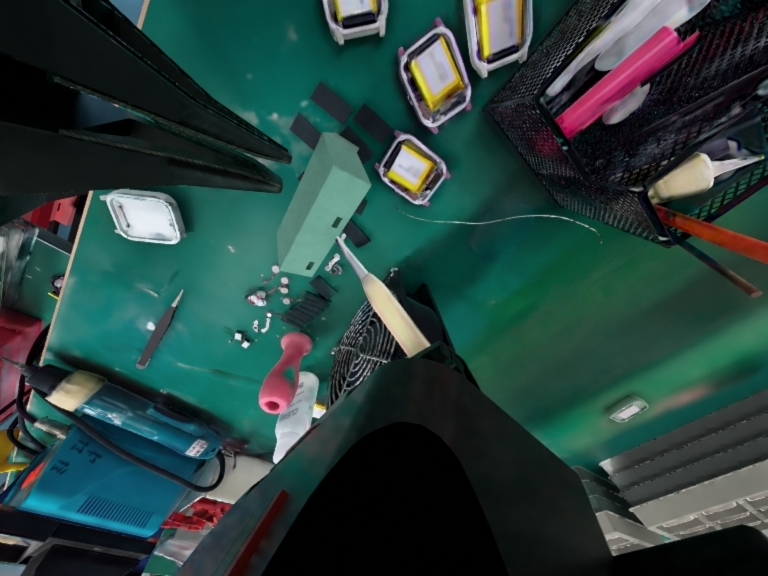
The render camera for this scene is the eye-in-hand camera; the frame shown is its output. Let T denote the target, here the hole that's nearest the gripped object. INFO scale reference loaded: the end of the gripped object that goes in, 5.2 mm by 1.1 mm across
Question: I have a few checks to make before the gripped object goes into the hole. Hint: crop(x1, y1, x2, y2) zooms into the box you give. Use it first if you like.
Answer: crop(270, 190, 370, 290)
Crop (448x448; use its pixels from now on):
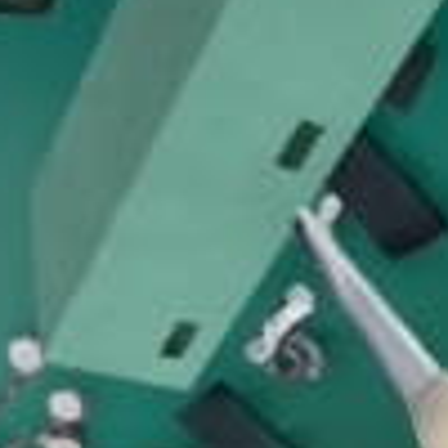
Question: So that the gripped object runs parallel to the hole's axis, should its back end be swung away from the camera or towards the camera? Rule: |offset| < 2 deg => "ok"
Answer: towards
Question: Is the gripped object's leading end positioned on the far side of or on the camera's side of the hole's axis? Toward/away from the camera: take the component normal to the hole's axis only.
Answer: far side
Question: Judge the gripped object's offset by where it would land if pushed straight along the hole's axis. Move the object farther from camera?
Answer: No
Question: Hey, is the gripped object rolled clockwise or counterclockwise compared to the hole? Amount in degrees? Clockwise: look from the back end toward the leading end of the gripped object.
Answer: Unclear from this view: probably between 24 deg clockwise and 6 deg counterclockwise. A closer look or another angle would help.
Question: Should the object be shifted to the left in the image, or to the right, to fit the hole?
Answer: It should be shifted to the right.
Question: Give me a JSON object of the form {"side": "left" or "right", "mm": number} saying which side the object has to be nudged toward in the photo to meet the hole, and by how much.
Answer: {"side": "right", "mm": 2}
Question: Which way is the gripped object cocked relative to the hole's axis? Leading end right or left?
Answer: left
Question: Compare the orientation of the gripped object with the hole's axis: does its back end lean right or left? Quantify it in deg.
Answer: 17 deg right
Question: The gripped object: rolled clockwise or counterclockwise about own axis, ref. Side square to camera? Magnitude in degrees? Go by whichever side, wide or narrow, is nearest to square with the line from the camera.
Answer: Can't tell exactly from this view: somewhere between 6 deg counterclockwise and 36 deg counterclockwise. I'd look again from closer, or from another side.
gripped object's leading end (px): (298, 215)
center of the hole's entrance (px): (299, 146)
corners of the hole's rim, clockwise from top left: (301, 118), (326, 127), (297, 172), (273, 164)
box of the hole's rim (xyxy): [273, 118, 326, 172]
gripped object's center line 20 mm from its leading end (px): (380, 326)
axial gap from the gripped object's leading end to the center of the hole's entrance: 5 mm
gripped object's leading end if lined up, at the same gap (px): (306, 171)
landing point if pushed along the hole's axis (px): (292, 190)
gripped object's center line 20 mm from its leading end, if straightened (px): (329, 335)
